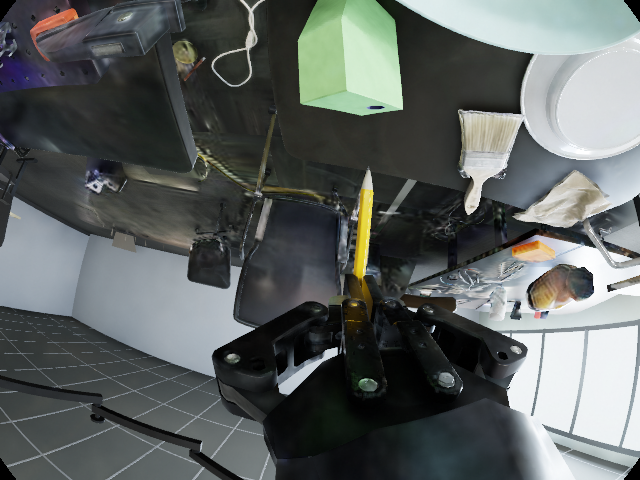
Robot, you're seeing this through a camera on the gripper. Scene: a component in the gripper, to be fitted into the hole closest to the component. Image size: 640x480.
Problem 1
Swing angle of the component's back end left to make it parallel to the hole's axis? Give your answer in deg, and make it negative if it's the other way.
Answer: -6
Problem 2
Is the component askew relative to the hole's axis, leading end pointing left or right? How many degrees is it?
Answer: right, 6 degrees
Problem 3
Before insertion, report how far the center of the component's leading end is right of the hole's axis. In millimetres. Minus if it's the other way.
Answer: -5.2
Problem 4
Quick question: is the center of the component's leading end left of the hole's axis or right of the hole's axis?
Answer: left
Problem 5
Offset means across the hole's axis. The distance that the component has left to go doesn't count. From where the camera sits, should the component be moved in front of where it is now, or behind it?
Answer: in front
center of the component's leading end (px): [368, 165]
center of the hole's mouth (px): [375, 107]
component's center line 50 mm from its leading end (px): [361, 248]
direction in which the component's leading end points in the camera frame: [0.05, -0.96, -0.29]
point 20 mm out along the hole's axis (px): [377, 143]
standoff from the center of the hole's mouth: 31.7 mm
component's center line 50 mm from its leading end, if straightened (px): [369, 249]
